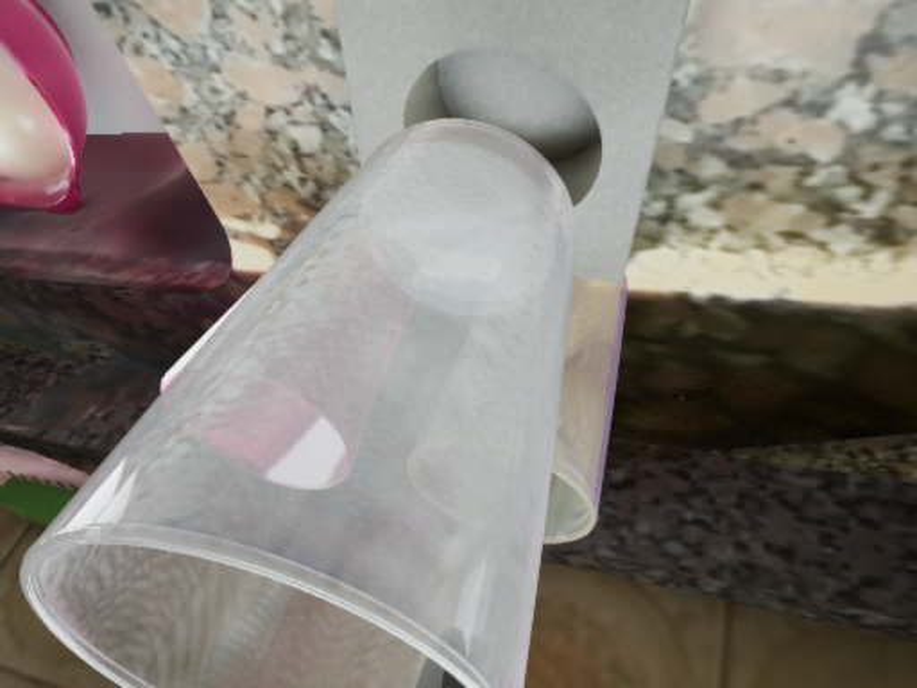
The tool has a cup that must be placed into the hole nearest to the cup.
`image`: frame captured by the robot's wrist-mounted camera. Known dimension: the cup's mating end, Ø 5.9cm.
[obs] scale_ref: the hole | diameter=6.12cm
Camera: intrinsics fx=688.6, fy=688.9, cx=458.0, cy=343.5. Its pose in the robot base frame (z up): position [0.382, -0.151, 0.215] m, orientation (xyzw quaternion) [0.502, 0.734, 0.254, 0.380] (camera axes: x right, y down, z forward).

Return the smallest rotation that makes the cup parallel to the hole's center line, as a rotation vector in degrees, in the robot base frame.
[1, 10, 0]
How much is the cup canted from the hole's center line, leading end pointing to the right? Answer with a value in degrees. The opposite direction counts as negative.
0
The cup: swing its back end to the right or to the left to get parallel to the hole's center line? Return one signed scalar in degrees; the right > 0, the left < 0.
0
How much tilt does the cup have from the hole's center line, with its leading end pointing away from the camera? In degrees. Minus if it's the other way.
10
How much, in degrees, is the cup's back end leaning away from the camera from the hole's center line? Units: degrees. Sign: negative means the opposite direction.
-10
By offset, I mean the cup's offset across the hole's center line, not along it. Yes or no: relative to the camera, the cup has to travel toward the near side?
No
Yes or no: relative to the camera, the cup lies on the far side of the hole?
No
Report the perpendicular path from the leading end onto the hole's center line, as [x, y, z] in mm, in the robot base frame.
[11.2, -1.3, 0.0]
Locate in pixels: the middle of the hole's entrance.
(499, 145)
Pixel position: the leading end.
(465, 221)
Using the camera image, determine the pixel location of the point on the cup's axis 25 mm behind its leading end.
(439, 282)
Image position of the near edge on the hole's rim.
(538, 58)
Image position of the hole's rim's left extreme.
(406, 100)
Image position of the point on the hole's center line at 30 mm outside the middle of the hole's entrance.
(470, 209)
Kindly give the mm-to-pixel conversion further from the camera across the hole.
2.7
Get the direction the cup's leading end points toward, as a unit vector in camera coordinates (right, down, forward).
[0.24, -0.66, 0.71]
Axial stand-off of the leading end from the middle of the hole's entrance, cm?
4.64 cm
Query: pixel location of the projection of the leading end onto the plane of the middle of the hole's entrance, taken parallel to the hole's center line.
(513, 116)
